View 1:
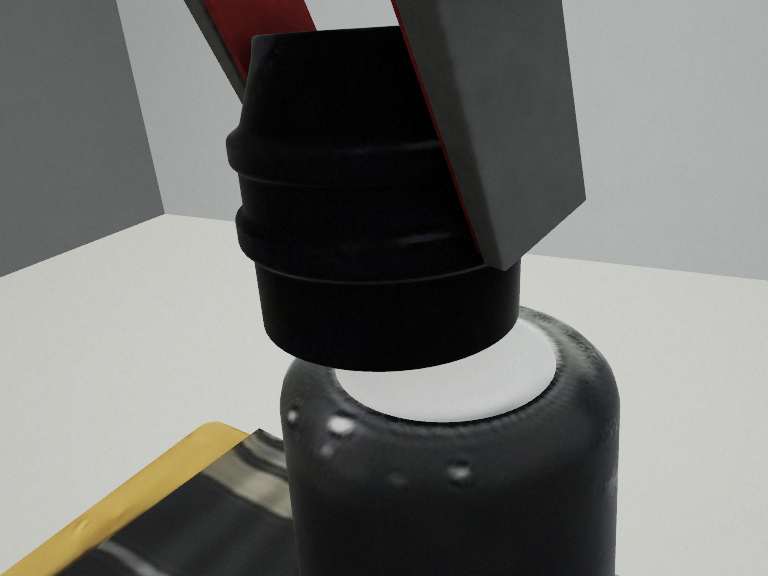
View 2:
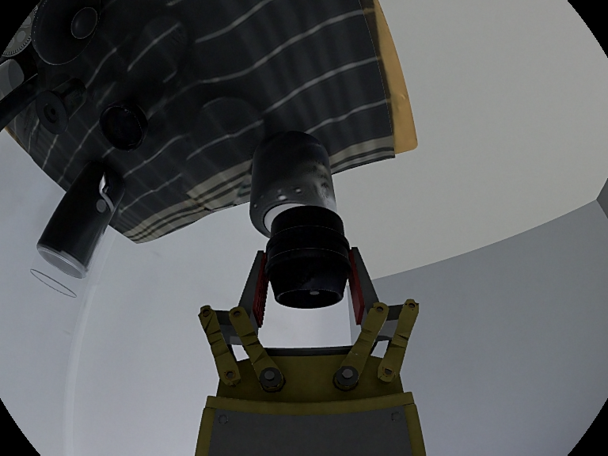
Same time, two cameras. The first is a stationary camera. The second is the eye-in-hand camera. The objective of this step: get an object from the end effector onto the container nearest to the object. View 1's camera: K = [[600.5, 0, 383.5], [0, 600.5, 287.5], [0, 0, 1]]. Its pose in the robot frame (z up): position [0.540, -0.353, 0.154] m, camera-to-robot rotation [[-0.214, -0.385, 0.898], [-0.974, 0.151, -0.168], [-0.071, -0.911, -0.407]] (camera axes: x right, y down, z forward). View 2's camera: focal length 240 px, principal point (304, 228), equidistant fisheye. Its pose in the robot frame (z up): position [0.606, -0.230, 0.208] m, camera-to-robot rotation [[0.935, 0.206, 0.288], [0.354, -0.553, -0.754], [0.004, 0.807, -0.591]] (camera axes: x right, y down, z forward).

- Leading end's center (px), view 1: (390, 308)
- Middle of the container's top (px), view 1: (441, 354)
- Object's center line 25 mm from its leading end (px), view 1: (384, 205)
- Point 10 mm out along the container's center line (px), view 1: (440, 315)
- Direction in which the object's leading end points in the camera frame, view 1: [0.06, 0.92, 0.39]
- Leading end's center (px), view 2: (307, 228)
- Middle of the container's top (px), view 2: (293, 223)
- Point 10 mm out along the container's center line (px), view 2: (293, 232)
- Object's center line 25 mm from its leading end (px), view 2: (307, 255)
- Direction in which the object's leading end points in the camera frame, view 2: [-0.01, -0.82, 0.57]
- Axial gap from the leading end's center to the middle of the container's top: 9.4 mm
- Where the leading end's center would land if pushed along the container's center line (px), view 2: (307, 219)
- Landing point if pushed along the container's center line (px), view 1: (393, 342)
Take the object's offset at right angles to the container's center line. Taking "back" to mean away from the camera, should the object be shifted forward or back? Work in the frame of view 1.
forward
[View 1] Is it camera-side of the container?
No.
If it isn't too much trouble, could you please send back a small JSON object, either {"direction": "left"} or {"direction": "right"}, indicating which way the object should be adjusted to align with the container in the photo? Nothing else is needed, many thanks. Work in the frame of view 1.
{"direction": "right"}
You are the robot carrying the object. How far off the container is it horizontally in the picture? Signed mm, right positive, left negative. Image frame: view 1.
-11.3 mm
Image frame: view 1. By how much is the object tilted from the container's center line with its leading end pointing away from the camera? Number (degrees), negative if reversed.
-1
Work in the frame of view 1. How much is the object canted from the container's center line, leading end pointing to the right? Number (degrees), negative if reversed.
-1
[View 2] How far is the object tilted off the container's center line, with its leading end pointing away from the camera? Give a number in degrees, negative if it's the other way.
-1
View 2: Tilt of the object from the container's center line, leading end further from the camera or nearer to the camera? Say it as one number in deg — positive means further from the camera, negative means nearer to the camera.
-1
